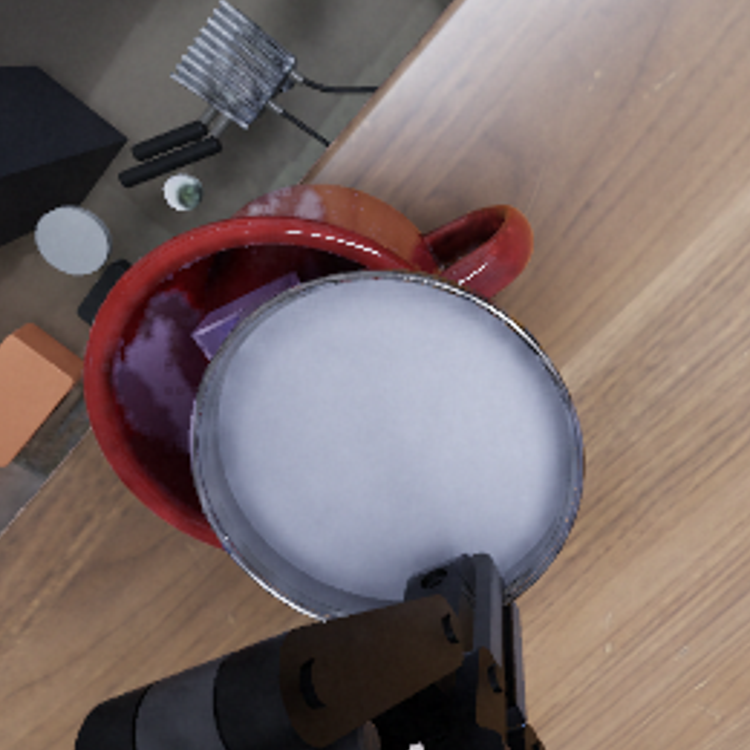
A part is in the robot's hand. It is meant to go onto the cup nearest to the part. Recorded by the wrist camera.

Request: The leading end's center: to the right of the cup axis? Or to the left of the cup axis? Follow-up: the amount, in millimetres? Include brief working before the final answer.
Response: Leading end at (395, 445), cup at (288, 409)
Gap along the axis ≈ 8.0 mm
Pushed straight on, it lands at (396, 429)
Its miss has a component of 110.2 px right
Scale that way ≈ 4.18 px/mm
Offset = 110.2 / 4.18 = 26.4 mm
Final answer: right, 26.4 mm
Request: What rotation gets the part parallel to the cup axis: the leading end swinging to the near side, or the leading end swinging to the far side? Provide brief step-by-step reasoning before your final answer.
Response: Leading end at (395, 445)
10 mm back along its center line: (388, 463)
If it were straight, that would be at (394, 467)
The difference has a component of 2.8 px to the near side
At about 3.88 px/mm, that's 2.8 / 3.88 = 0.7 mm
Its rear end leans asin(0.7 / 10) = 4° that way, so its leading end points to the far side
Final answer: near side
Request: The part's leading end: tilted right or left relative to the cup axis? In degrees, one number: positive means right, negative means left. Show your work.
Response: Leading end at (395, 445)
10 mm back along its center line: (388, 463)
If it were straight, that would be at (394, 467)
The difference has a component of 6.9 px left
At about 4.49 px/mm, that's 6.9 / 4.49 = 1.5 mm
Its rear end leans asin(1.5 / 10) = 9° that way, so its leading end points right
Final answer: +9
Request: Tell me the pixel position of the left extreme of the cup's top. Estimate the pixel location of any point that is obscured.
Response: (80, 370)
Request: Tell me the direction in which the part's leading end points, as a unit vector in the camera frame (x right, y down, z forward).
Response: [0.04, -0.30, 0.95]
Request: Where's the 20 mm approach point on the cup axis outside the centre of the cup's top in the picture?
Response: (272, 452)
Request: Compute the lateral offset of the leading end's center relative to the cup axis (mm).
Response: 26.3 mm
